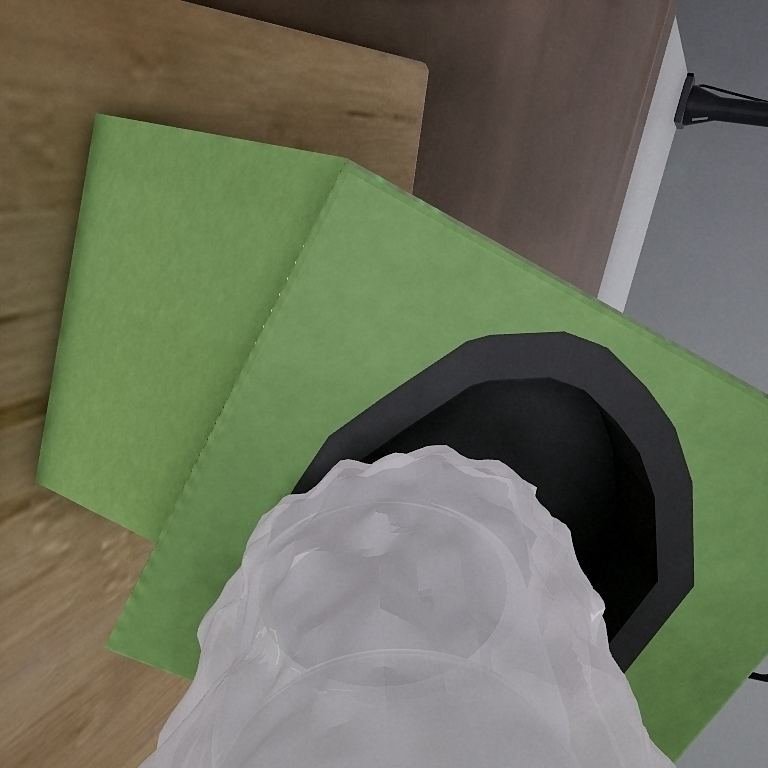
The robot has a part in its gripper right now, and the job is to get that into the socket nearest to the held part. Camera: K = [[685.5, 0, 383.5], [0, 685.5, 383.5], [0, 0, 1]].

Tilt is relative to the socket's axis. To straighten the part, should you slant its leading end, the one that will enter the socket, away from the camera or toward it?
away
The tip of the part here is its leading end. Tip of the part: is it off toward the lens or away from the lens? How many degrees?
Toward the lens, 7°
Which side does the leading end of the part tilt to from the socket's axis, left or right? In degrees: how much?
2 degrees right
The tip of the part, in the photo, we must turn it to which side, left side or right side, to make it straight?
left
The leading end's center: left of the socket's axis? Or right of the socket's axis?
left
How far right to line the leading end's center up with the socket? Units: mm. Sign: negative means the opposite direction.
15
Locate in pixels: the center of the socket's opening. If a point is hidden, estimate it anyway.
(490, 559)
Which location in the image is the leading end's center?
(399, 591)
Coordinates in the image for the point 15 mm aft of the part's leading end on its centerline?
(406, 671)
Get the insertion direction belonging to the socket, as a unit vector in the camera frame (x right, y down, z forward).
[-0.04, -0.33, 0.94]
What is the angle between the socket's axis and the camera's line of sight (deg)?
35
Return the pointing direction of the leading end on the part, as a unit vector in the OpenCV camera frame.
[-0.04, -0.44, 0.90]
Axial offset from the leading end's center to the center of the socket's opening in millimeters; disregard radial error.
5 mm
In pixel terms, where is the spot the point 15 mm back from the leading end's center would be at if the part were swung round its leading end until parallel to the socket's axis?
(407, 661)
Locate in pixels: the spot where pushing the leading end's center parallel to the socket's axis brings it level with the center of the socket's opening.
(397, 574)
